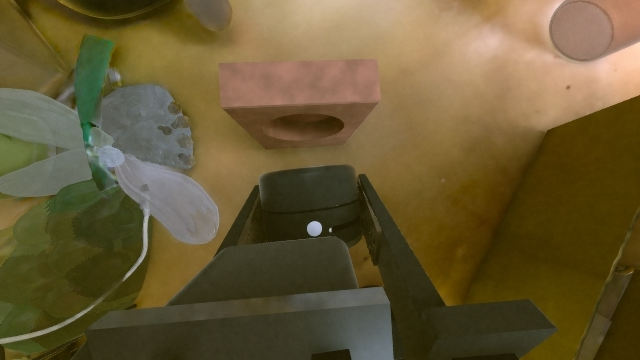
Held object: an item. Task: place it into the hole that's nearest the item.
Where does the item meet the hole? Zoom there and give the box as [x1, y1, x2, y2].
[130, 0, 420, 290]
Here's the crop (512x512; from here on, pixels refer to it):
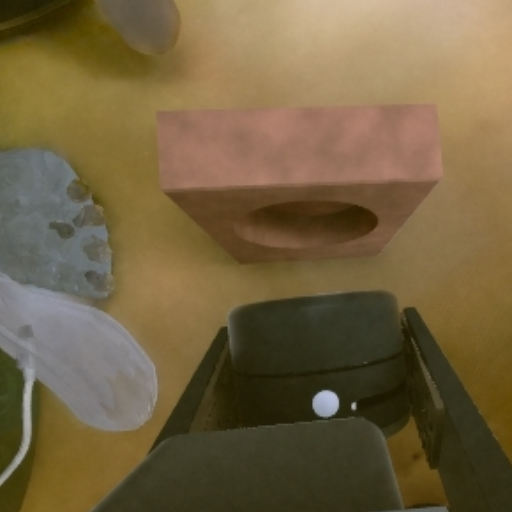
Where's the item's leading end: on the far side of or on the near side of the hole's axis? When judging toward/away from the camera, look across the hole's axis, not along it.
near side
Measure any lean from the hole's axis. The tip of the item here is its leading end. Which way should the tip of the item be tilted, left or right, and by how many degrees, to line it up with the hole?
Right, 2 degrees
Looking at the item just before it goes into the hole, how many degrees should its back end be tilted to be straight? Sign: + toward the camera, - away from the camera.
+4°
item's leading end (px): [312, 298]
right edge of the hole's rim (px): [377, 225]
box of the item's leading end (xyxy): [229, 288, 393, 307]
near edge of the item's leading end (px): [312, 294]
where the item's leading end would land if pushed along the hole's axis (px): [306, 210]
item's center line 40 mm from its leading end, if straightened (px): [321, 419]
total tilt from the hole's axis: 5 deg
